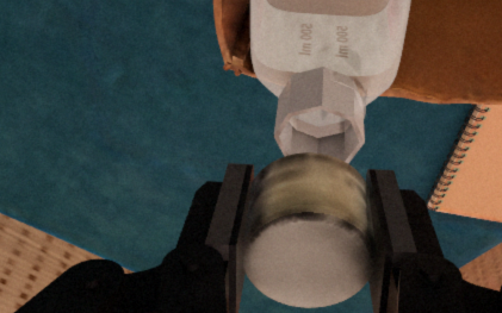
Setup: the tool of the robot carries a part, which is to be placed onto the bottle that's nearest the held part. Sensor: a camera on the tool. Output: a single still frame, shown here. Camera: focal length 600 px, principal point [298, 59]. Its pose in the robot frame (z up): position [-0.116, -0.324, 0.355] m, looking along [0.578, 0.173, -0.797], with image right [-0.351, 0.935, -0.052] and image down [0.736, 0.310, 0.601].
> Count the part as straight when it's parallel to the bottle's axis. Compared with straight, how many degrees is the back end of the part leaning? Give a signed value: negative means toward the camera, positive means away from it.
-10°
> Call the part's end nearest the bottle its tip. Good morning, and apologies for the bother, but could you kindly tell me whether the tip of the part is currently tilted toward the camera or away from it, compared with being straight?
Away
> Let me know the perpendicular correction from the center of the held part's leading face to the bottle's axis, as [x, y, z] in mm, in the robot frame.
[-1.3, 1.7, 0.0]
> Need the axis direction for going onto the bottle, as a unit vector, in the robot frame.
[0.00, 0.00, -1.00]
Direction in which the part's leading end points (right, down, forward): [0.02, -0.46, 0.89]
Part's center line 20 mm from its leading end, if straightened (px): [305, 269]
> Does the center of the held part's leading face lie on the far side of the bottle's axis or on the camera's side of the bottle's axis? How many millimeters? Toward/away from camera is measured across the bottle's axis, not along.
Far side, 1 mm
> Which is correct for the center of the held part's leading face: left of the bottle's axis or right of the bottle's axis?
Left
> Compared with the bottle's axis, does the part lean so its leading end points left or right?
Left
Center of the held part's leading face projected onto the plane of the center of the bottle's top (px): [312, 140]
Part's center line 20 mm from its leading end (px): [308, 260]
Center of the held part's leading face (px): [309, 202]
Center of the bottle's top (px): [319, 139]
